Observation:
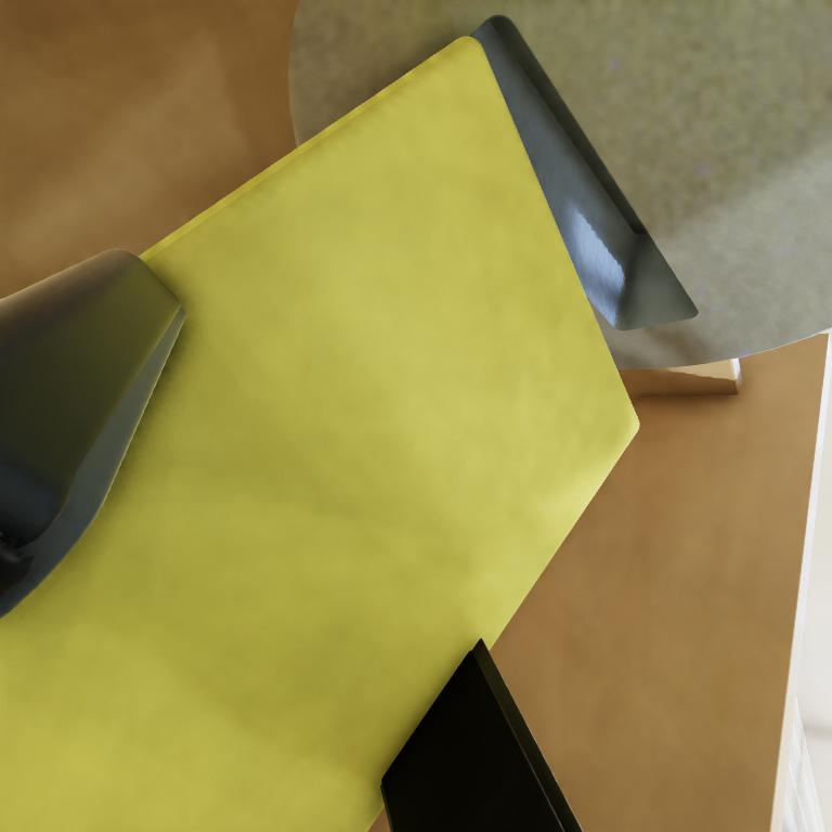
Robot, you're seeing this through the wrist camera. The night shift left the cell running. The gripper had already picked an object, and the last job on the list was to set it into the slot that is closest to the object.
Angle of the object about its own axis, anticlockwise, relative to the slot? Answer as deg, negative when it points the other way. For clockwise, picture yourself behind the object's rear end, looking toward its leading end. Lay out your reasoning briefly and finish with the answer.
Across its leading end, its midline runs from (437, 58) to (606, 419)
Matched to the slot, that would run from (432, 61) to (610, 419)
So it's rolled about 2° clockwise
Answer: -2
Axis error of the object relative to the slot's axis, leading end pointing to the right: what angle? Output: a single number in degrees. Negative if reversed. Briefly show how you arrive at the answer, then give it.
Leading end at (538, 275)
50 mm back along its center line: (341, 489)
If it were straight, that would be at (460, 560)
The difference has a component of 127.3 px to the left
At about 7.06 px/mm, that's 127.3 / 7.06 = 18.0 mm
Its rear end leans asin(18.0 / 50) = 21° that way, so its leading end points to the right
Answer: 21
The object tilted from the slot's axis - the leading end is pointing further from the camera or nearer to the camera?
Further
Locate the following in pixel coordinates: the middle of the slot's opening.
(577, 219)
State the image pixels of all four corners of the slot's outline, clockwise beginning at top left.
(407, 90), (502, 6), (704, 316), (618, 332)
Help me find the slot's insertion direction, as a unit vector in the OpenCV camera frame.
[0.30, -0.90, 0.31]
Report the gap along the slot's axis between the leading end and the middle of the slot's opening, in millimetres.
15.1 mm
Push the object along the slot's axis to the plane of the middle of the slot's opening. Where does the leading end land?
(556, 208)
